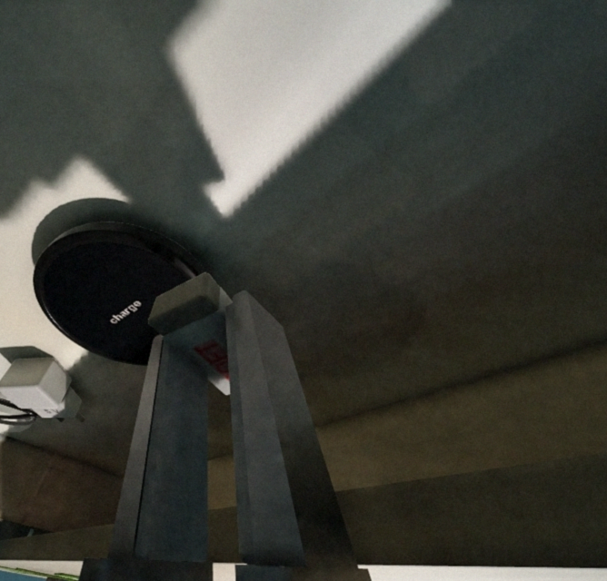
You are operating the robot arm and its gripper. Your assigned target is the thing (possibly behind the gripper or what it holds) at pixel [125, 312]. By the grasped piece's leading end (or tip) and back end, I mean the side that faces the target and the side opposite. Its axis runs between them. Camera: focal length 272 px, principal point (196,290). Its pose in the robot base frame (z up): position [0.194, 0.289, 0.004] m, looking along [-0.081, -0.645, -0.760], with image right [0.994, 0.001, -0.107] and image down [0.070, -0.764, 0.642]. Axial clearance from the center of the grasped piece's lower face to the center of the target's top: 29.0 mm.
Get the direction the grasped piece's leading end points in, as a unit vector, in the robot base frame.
[-0.01, -0.06, -1.00]
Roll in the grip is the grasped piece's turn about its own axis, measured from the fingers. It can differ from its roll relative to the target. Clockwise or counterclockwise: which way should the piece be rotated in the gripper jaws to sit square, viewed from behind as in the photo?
Counterclockwise
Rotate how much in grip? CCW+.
+3°
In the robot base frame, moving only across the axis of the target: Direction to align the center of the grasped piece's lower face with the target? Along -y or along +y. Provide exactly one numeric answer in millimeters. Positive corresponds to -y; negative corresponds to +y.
28
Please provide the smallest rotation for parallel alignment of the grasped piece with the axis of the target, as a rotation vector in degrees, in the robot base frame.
[3, 0, 0]
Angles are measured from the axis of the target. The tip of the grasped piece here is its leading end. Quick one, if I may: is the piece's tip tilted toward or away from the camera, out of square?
Away
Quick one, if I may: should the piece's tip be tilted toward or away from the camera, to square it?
Toward
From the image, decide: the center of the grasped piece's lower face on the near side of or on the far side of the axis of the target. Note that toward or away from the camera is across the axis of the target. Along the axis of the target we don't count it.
Near side
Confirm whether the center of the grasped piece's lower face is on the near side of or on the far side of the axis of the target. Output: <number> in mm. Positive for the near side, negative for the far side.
38
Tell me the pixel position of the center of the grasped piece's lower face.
(216,325)
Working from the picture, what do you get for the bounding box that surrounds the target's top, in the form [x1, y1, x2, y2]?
[32, 230, 215, 365]
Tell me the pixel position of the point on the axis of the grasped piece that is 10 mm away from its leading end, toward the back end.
(215,349)
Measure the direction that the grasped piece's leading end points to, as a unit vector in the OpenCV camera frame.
[0.10, -0.59, 0.80]
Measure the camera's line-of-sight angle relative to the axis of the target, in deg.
49
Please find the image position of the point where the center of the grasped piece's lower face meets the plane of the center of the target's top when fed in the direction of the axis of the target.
(220,272)
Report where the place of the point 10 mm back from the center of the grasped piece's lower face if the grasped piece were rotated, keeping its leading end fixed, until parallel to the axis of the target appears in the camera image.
(215,350)
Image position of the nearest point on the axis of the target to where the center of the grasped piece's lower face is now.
(103,363)
